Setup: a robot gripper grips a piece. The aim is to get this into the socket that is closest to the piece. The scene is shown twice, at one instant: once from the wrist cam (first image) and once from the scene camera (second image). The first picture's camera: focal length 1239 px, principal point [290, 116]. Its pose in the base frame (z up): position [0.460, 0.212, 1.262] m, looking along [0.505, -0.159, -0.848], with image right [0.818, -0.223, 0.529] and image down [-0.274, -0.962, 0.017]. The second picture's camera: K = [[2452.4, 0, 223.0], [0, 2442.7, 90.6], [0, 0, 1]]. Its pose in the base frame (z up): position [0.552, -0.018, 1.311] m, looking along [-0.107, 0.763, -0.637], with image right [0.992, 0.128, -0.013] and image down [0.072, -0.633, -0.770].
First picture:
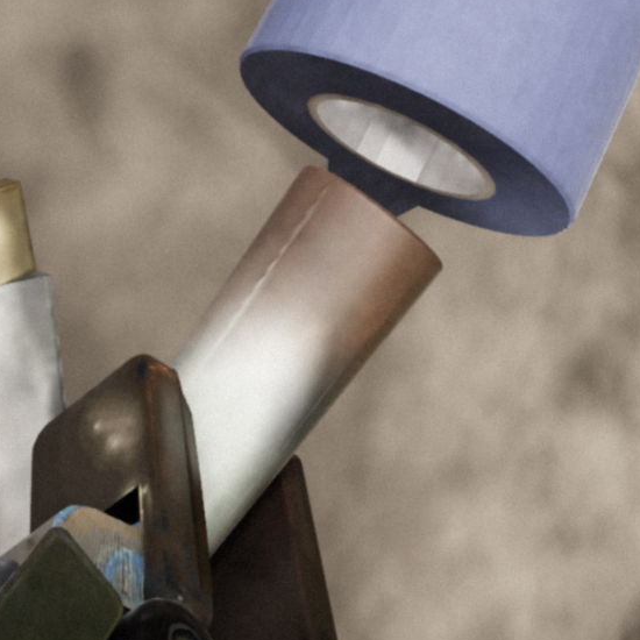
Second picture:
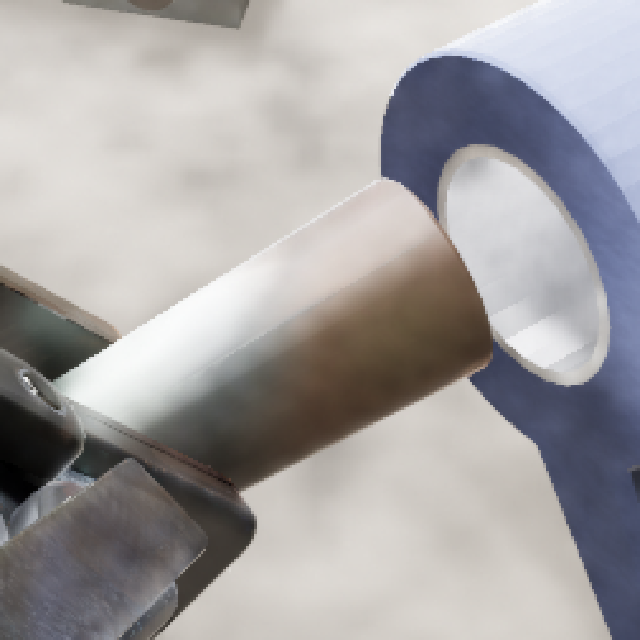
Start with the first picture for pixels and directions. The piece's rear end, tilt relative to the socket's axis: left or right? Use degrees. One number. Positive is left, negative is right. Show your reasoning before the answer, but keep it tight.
Leading end at [374, 214]
30 mm back along its center line: [235, 400]
If it were straight, that would be at [270, 423]
The difference has a component of 42.3 px left
At about 7.92 px/mm, that's 42.3 / 7.92 = 5.3 mm
Its rear end leans asin(5.3 / 30) = 10° that way, so its leading end points right
Answer: 10

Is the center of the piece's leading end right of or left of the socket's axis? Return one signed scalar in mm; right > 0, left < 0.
0.9

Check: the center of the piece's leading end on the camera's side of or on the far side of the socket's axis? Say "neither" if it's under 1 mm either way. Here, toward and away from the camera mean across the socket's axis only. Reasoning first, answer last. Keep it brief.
The first picture: leading end at [374, 214], socket at [399, 148]
The second picture: leading end at [434, 271], socket at [520, 265]
Let g be the gap along the axis, d the offset away from the first picture's camera, and s the offset to the right in the first picture
s ≈ 0.9 mm
In the first picture it looks 9.3 mm out along the axis: 0.96 g + 0.28 d = 9.3
In the second picture it looks -3.7 mm across the axis (down is positive): 0.95 d + 0.32 s = -3.7
Solving: g = 10.9 mm, d = -4.2 mm
Answer: camera's side

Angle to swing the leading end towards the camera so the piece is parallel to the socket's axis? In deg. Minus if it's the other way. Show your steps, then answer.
If it were straight, the piece would be seen about 77° from end-on
It's seen about 83° from end-on
Its rear end leans 83 - 77 = 6° away from the camera, so its leading end points towards the camera
Answer: -6

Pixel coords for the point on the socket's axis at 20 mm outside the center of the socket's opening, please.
[335, 277]

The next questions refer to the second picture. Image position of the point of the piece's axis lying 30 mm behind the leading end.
[192, 409]

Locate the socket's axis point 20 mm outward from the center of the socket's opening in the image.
[375, 342]

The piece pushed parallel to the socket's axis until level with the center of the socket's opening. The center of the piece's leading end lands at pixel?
[513, 230]

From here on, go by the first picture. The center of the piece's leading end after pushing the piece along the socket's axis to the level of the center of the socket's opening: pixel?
[409, 143]

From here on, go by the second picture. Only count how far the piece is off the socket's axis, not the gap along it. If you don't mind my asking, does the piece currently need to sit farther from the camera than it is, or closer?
farther

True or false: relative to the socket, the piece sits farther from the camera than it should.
False

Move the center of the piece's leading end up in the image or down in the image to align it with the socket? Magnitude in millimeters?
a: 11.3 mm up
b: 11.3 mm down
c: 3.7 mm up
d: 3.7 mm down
d

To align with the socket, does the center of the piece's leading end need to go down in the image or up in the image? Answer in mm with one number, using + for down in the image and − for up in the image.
3.7
